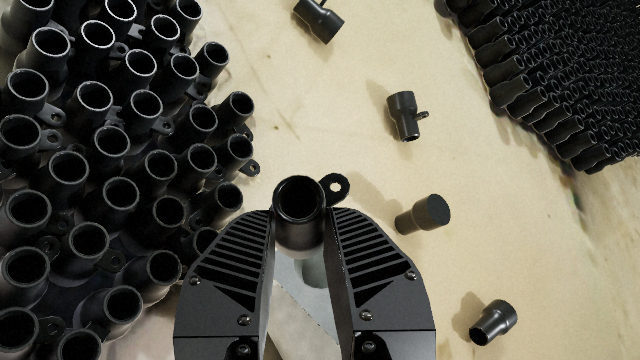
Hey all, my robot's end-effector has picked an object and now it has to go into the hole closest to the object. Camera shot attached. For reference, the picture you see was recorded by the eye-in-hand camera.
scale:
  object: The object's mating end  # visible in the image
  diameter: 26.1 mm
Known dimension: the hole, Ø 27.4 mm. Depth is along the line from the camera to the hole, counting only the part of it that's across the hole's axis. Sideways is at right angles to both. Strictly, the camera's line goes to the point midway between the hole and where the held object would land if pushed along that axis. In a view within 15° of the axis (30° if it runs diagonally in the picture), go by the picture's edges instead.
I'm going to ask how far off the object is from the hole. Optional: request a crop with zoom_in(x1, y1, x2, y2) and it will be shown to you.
zoom_in(210, 160, 380, 330)
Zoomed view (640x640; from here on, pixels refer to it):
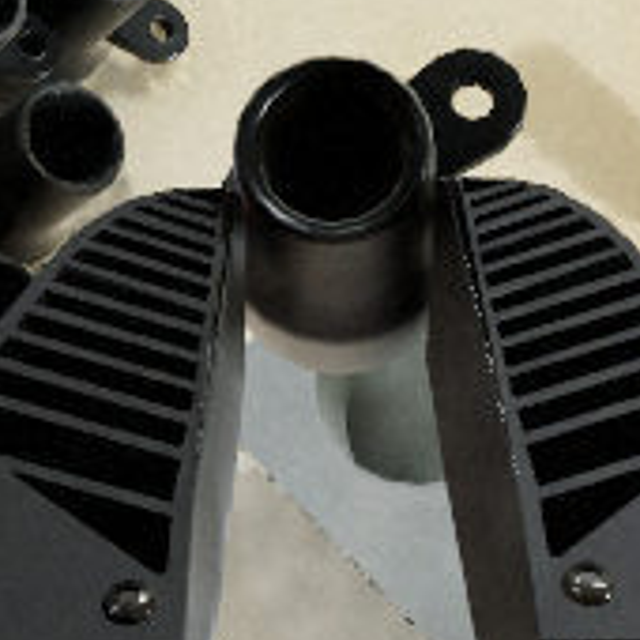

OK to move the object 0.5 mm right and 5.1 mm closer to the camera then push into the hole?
No. Tilt the object's tail end 6 degrees left and 7 degrees farther from the camera, pivoting on its leading end. Then make that move, and slide it straight in.
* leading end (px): [342, 257]
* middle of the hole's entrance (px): [420, 377]
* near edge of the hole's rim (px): [475, 468]
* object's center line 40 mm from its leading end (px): [333, 150]
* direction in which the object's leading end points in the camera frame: [-0.01, 0.34, 0.94]
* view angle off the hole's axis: 16 degrees
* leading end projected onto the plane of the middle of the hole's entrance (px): [397, 347]
